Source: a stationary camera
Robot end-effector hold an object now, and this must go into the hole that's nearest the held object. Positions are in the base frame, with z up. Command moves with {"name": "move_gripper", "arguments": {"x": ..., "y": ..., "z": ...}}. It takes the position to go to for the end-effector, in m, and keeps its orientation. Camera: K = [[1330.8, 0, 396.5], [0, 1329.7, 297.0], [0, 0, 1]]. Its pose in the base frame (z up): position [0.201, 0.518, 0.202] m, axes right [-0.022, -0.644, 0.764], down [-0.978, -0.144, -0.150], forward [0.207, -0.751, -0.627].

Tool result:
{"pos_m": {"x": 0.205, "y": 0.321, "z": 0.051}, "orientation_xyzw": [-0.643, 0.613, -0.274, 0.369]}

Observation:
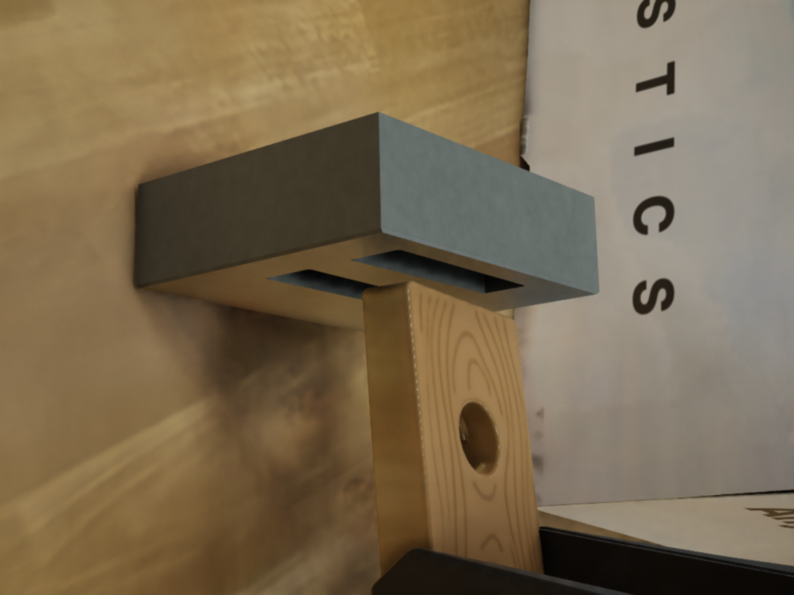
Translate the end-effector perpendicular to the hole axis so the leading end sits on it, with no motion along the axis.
{"name": "move_gripper", "arguments": {"x": 0.205, "y": 0.326, "z": 0.055}}

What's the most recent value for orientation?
[-0.643, 0.613, -0.274, 0.369]
